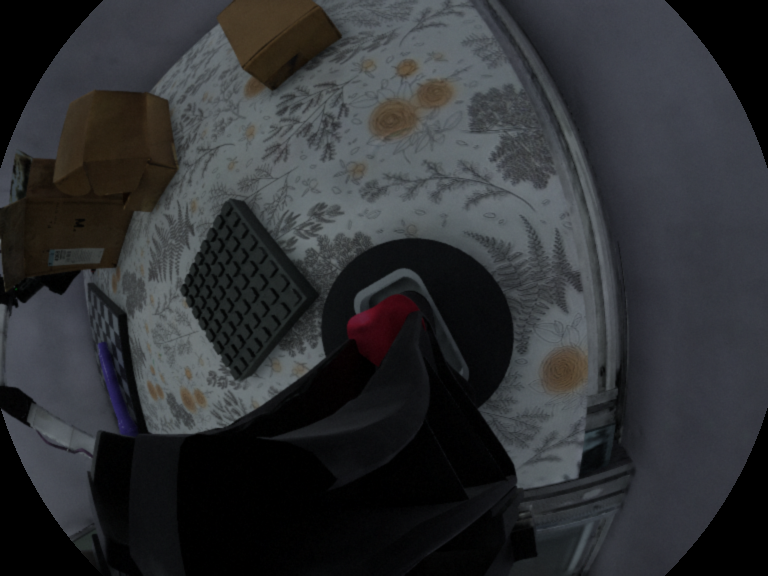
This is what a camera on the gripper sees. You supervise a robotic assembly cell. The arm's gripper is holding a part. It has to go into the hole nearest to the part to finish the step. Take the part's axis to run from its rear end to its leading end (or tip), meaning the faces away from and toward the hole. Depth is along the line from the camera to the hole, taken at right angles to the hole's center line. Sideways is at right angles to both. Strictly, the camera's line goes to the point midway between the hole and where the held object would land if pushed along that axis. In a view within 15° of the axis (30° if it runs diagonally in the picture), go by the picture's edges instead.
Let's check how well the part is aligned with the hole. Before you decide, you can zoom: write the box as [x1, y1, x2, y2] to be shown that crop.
[310, 240, 550, 480]
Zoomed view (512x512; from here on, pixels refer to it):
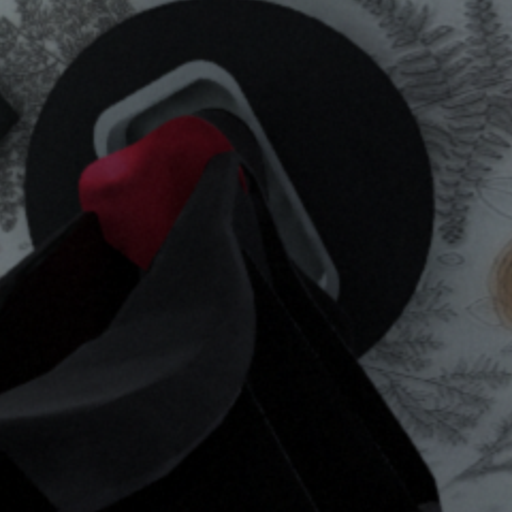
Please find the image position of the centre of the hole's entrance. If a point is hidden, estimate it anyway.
(215, 216)
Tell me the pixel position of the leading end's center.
(229, 268)
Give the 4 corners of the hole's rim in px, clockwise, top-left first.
(93, 134), (216, 64), (339, 296), (212, 348)
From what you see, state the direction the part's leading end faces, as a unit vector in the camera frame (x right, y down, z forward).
[0.26, -0.02, 0.97]
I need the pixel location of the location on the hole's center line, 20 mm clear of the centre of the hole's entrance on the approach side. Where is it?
(200, 238)
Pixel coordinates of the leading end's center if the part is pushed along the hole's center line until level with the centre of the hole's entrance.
(246, 233)
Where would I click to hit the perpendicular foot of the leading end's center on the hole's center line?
(192, 248)
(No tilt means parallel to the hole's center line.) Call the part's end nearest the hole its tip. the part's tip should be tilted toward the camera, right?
yes
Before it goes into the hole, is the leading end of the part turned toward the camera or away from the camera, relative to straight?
away
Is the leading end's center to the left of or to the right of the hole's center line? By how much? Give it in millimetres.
Right, 10 mm
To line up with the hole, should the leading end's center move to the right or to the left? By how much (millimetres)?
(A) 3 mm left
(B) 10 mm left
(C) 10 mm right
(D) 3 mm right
B
